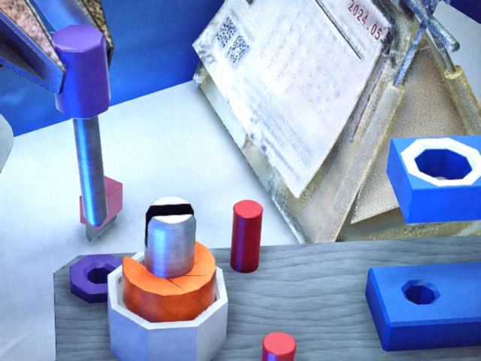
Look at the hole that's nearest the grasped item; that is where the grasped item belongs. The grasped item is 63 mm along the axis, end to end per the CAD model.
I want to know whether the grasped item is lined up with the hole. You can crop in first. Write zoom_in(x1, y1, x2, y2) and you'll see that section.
zoom_in(0, 130, 220, 350)
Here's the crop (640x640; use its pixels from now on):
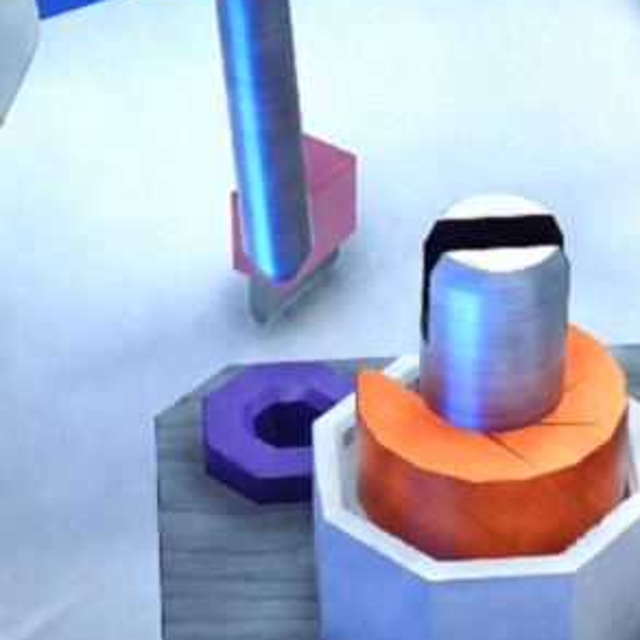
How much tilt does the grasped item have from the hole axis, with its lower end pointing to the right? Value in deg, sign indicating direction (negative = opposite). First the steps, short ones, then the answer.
Lower end at (281, 271)
30 mm back along its center line: (255, 28)
If it were straight, that would be at (276, 23)
The difference has a component of 21.1 px to the left
At about 10.57 px/mm, that's 21.1 / 10.57 = 2.0 mm
Its back end leans asin(2.0 / 30) = 4° that way, so its lower end points to the right
Answer: 4
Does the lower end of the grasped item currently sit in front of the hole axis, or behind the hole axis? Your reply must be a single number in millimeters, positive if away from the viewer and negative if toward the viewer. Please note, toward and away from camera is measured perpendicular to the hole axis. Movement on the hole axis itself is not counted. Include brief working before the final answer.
Lower end at (281, 271), hole at (290, 416)
Gap along the axis ≈ 21.1 mm
Pushed straight in, it lands at (285, 431)
Its miss has a component of 15.1 px toward the viewer
Scale that way ≈ 6.32 px/mm
Offset = 15.1 / 6.32 = 2.4 mm
Answer: -2.4
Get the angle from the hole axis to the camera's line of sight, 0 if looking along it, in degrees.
49
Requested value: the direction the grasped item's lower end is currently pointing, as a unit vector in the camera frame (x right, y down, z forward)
[0.02, 0.79, 0.61]
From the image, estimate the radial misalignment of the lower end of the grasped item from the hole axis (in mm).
2.4
